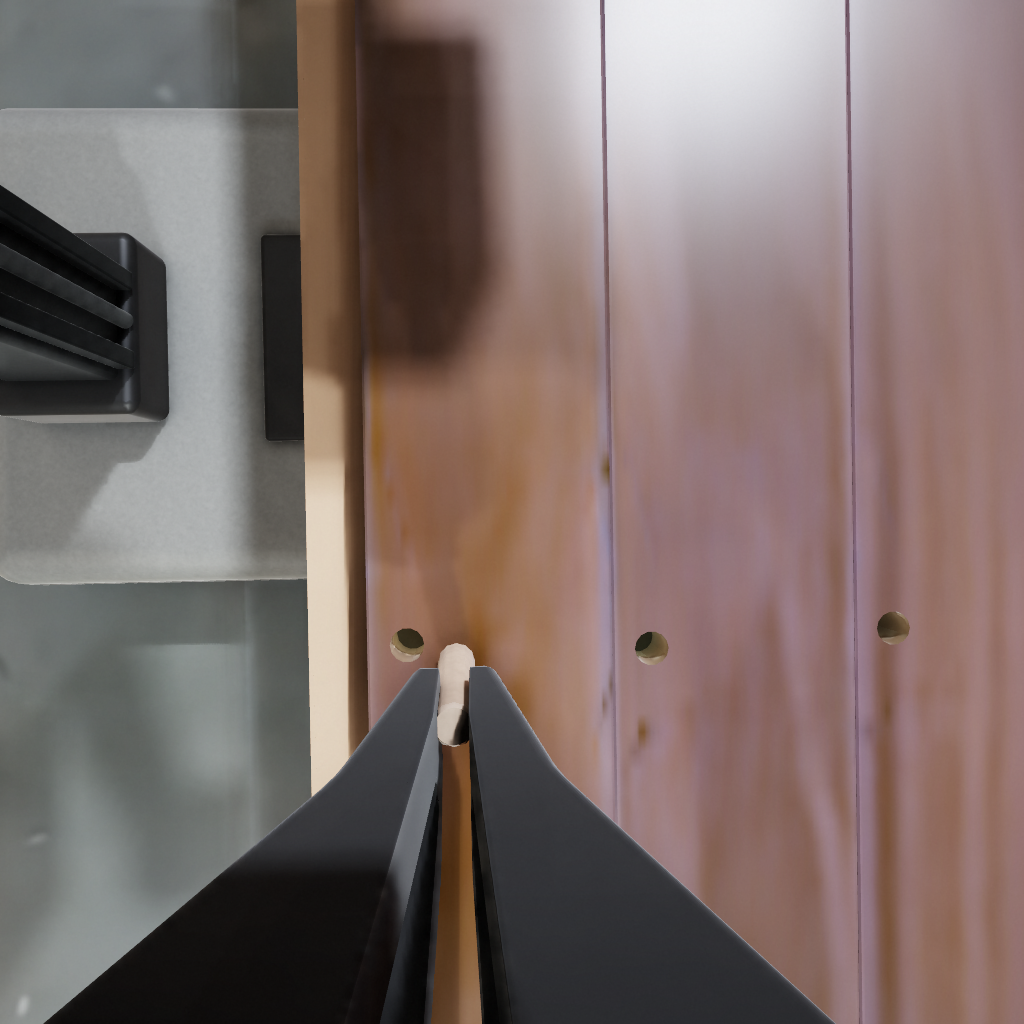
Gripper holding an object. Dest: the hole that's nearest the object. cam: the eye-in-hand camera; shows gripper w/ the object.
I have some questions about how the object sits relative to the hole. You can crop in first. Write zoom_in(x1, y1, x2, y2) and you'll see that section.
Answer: zoom_in(350, 540, 560, 750)
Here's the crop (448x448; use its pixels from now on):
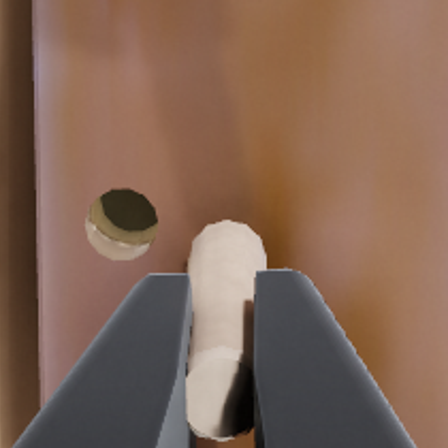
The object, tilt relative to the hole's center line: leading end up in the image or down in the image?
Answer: Up
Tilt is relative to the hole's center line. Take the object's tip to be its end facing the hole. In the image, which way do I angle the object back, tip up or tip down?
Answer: Tip down
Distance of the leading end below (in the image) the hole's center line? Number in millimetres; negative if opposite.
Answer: 1.9
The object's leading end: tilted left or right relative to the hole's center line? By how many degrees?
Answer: Left, 1°
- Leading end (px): (227, 255)
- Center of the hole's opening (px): (121, 224)
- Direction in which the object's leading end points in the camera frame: [-0.05, -0.10, 0.99]
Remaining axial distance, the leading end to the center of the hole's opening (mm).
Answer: Unclear when looking along the axis: probably 0 to 6 mm. A look from the side would settle it.
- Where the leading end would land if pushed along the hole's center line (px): (228, 248)
